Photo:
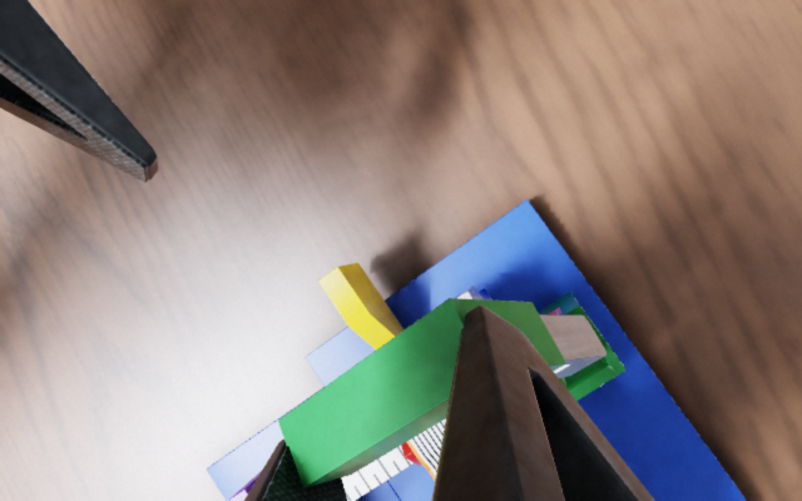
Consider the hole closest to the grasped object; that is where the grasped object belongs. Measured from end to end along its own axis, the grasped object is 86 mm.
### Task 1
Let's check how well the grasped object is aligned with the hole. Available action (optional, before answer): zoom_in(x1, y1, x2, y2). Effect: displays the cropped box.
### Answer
zoom_in(500, 270, 680, 450)
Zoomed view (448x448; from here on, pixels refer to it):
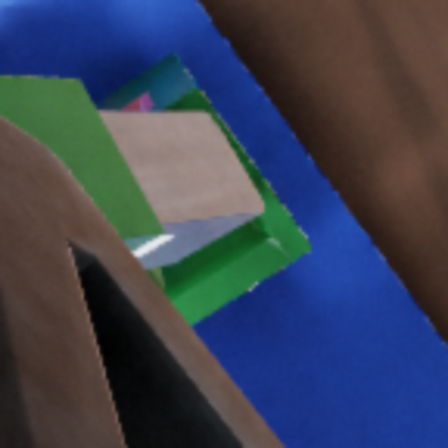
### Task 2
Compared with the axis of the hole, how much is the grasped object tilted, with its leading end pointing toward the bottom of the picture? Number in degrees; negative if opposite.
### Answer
6
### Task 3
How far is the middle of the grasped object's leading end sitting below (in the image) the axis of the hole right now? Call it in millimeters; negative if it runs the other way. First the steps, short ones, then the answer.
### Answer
Leading end at [207, 186], hole at [179, 216]
Gap along the axis ≈ 8.7 mm
Pushed straight in, it lands at [201, 174]
Its miss has a component of 42.8 px toward the top of the picture
Scale that way ≈ 7.45 px/mm
Offset = 42.8 / 7.45 = 5.7 mm
So: -5.7
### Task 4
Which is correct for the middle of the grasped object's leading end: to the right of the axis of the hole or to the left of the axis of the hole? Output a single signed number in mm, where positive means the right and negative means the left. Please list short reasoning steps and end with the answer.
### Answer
Leading end at [207, 186], hole at [179, 216]
Gap along the axis ≈ 8.7 mm
Pushed straight in, it lands at [201, 174]
Its miss has a component of 21.5 px to the right
Scale that way ≈ 7.7 px/mm
Offset = 21.5 / 7.7 = 2.8 mm
So: 2.8
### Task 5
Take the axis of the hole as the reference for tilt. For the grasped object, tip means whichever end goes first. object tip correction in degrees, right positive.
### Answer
-26
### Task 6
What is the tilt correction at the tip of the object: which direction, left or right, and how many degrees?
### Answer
Left, 26°
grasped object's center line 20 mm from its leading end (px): [145, 191]
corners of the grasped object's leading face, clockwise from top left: [148, 168], [221, 123], [269, 204], [193, 248]
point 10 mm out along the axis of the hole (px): [185, 232]
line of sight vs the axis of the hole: 12°
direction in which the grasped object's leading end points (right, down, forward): [0.60, 0.09, 0.80]
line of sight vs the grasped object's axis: 21°
